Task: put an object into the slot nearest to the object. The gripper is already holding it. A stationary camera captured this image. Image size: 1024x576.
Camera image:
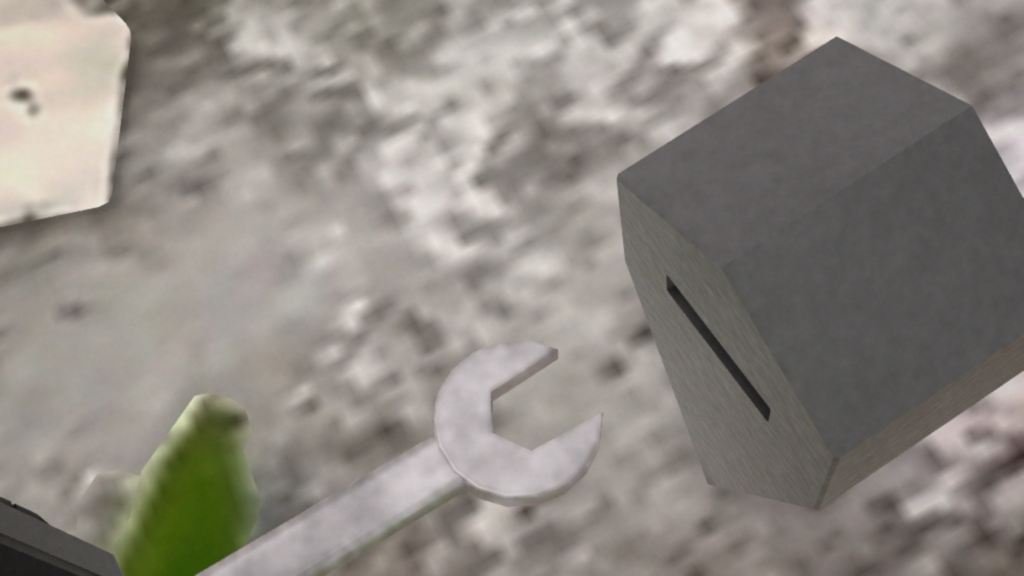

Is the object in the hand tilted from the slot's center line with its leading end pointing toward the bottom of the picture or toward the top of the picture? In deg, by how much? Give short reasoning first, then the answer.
Leading end at (580, 385)
30 mm back along its center line: (389, 498)
If it were straight, that would be at (394, 505)
The difference has a component of 8.2 px toward the top of the picture
At about 7.54 px/mm, that's 8.2 / 7.54 = 1.1 mm
Its rear end leans asin(1.1 / 30) = 2° that way, so its leading end points toward the bottom of the picture
Answer: Down, 2°

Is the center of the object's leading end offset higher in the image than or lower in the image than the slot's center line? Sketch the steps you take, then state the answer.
Leading end at (580, 385), slot at (716, 347)
Gap along the axis ≈ 21.2 mm
Pushed straight in, it lands at (707, 302)
Its miss has a component of 42.8 px toward the top of the picture
Scale that way ≈ 7.04 px/mm
Offset = 42.8 / 7.04 = 6.1 mm
Answer: Higher

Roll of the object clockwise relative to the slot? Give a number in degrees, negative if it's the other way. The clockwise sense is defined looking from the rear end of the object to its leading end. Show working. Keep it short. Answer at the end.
Across its leading end, its midline runs from (550, 344) to (610, 427)
Matched to the slot, that would run from (550, 343) to (610, 427)
So it's rolled about 1° counterclockwise
Answer: -1

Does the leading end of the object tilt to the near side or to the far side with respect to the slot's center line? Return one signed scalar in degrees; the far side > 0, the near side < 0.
7

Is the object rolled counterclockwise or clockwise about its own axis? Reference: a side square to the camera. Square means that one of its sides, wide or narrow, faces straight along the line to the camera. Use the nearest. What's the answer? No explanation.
Counterclockwise

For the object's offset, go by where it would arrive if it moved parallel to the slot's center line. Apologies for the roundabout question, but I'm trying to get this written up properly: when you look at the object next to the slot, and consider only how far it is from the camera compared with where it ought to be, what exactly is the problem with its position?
It's too close to the camera
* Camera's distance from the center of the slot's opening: 19.2 cm
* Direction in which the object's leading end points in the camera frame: [0.85, -0.48, 0.23]
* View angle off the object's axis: 76°
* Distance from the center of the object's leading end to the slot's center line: 12.4 mm
